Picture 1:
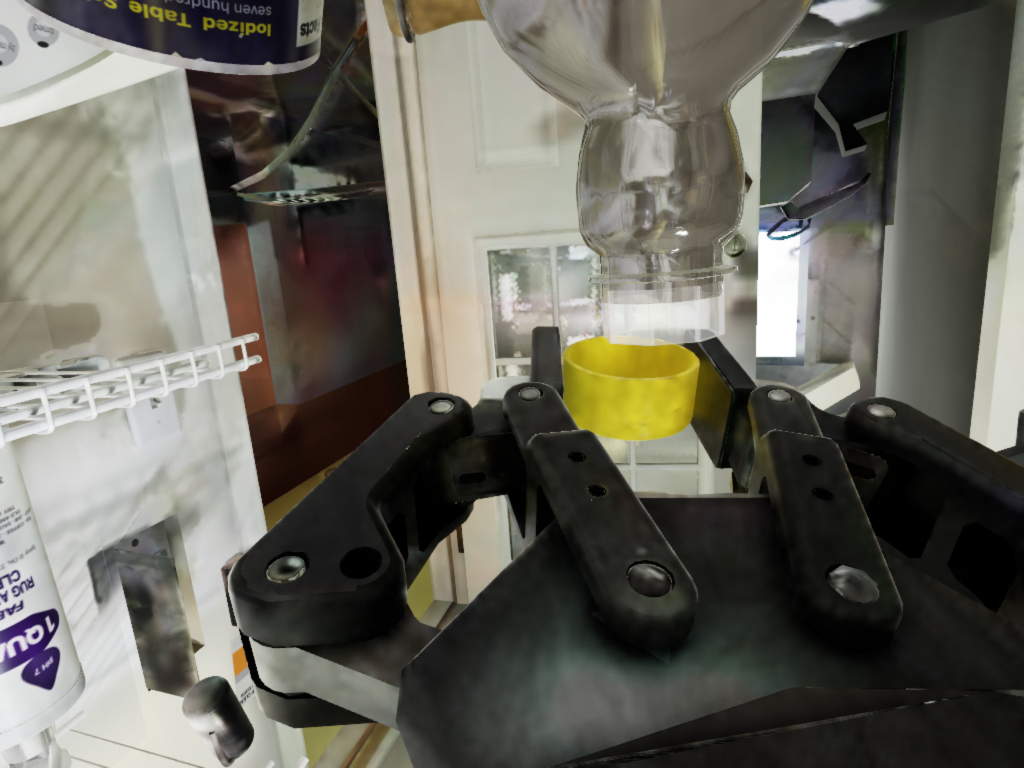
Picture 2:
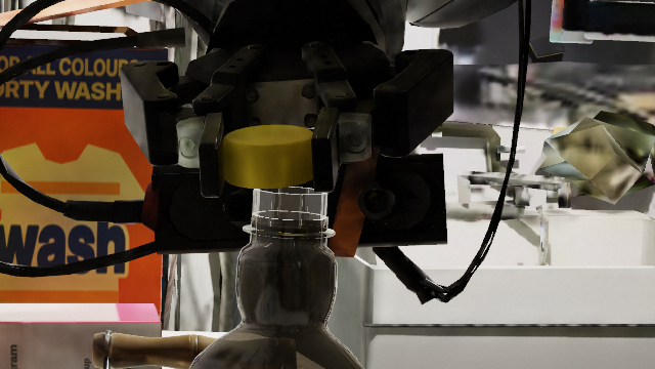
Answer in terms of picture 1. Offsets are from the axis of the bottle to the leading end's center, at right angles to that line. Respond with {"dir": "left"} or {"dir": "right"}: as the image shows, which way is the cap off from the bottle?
{"dir": "left"}
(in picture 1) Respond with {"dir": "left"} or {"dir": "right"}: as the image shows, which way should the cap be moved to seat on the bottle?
{"dir": "right"}
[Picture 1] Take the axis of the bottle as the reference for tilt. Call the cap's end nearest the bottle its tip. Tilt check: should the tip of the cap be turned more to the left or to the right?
left
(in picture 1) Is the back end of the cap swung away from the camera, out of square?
Yes
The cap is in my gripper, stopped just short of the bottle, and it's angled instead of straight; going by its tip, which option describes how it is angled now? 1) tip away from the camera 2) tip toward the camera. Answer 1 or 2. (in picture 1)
2
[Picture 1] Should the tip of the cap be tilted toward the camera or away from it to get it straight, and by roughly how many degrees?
Away from the camera, 9°
